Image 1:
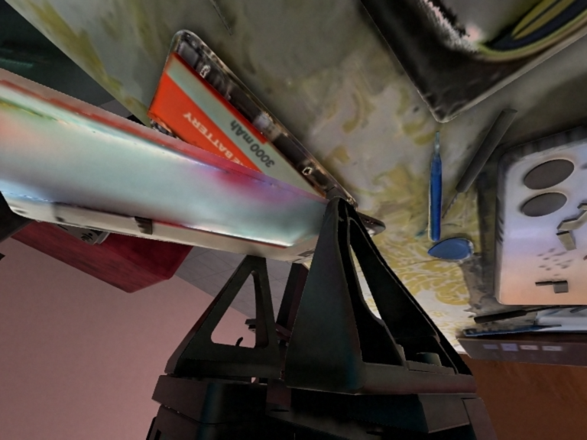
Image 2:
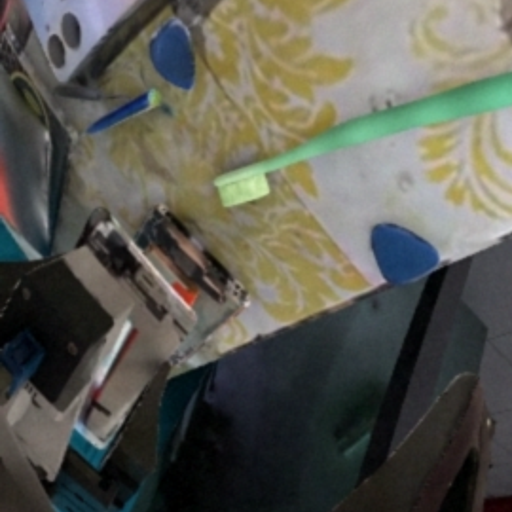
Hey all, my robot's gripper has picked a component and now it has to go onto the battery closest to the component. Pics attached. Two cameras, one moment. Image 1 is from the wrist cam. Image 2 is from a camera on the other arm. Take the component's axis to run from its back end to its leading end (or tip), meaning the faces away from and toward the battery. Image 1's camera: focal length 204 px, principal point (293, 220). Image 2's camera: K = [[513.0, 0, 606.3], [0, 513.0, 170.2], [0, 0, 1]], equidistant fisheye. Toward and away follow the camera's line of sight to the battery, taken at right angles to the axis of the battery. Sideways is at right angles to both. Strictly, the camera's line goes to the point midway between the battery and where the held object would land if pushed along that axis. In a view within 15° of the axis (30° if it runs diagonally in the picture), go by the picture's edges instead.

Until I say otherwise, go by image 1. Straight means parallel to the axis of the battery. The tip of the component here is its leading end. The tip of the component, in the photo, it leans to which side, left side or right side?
left
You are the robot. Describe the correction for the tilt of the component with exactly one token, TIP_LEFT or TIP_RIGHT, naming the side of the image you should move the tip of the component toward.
TIP_RIGHT
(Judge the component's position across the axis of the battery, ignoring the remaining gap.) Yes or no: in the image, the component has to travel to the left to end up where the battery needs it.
Yes
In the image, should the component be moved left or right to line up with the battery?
Left
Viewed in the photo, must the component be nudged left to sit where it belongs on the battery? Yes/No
Yes
